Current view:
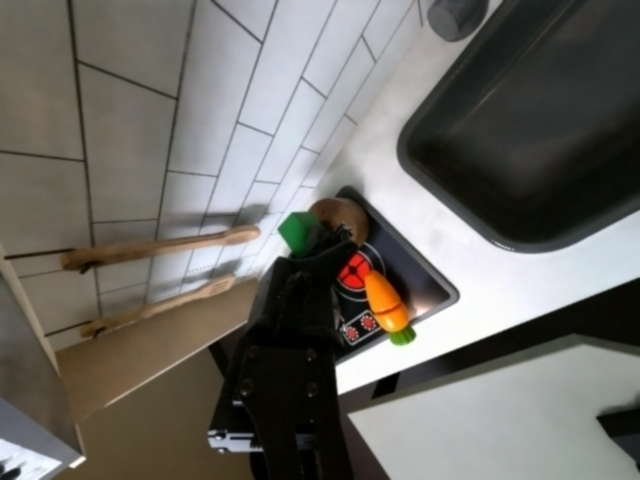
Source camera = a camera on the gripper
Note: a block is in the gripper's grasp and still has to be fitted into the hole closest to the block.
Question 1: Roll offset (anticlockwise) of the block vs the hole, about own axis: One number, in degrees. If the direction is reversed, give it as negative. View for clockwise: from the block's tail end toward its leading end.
-6
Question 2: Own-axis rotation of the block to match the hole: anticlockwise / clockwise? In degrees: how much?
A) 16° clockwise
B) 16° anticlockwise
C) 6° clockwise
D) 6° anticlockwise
D
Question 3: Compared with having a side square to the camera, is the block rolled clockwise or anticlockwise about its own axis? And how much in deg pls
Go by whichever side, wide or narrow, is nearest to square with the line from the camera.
Anticlockwise, 26°
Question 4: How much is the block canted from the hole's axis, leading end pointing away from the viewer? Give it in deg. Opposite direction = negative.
+6
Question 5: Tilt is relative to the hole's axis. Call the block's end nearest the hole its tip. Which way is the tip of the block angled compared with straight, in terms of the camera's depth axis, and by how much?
Away from the camera, 6°
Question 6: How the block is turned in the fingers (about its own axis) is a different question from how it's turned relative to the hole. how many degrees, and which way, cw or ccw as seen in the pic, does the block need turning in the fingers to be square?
7° ccw
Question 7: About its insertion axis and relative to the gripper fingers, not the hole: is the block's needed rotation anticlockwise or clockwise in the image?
anticlockwise
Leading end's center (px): (314, 231)
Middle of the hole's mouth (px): (327, 229)
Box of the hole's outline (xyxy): [311, 209, 345, 249]
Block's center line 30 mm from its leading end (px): (299, 235)
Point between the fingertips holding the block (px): (310, 240)
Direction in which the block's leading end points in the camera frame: [0.47, -0.16, 0.87]
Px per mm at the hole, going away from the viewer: 0.7
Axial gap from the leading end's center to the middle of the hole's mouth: 27.4 mm
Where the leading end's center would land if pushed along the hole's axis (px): (327, 228)
